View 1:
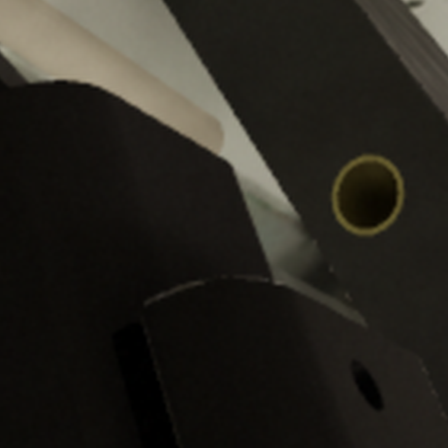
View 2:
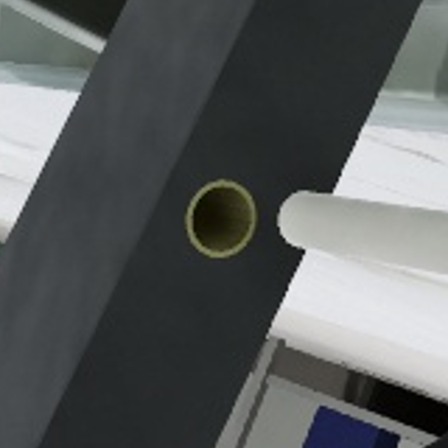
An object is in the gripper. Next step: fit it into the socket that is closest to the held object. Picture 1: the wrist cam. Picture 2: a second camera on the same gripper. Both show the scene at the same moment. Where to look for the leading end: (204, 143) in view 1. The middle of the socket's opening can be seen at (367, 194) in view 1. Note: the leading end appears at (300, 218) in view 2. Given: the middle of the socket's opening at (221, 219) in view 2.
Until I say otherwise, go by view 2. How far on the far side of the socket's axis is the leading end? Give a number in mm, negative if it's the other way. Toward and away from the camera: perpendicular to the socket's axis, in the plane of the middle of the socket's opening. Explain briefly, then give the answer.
View 2: leading end at (300, 218), socket at (221, 219)
View 1: leading end at (204, 143), socket at (367, 194)
Let g be the gap along the axis, d the offset away from view 2's camera, and s the offset downward in view 2
s ≈ -2.4 mm
In view 2 it looks 9.5 mm out along the axis: 0.49 g + 0.87 d + 0.01 s = 9.5
In view 1 it looks 20.5 mm out along the axis: 0.57 g - 0.09 d - 0.82 s = 20.5
Solving: g = 31.4 mm, d = -6.8 mm
Answer: -6.8
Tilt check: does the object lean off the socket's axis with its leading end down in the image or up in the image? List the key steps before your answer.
Leading end at (300, 218)
20 mm back along its center line: (391, 233)
If it were straight, that would be at (388, 238)
The difference has a component of 5.0 px up in the image
At about 8.5 px/mm, that's 5.0 / 8.5 = 0.6 mm
Its tail end leans asin(0.6 / 20) = 2° that way, so its leading end points down in the image
Answer: down
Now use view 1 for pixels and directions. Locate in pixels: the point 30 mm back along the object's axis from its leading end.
(64, 49)
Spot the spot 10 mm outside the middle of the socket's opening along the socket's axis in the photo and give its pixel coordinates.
(330, 170)
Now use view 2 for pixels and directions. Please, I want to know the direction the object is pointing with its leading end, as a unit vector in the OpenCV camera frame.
[-0.66, -0.09, 0.75]
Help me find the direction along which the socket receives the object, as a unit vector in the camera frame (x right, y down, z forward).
[-0.64, -0.11, 0.76]
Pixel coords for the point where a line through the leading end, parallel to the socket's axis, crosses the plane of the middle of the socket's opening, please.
(185, 193)
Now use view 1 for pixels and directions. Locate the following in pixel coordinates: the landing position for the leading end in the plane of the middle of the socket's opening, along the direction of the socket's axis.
(328, 221)
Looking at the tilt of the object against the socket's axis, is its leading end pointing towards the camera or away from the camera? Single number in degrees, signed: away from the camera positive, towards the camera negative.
-2
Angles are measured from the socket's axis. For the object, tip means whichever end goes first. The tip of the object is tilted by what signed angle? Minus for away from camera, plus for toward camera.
+2°
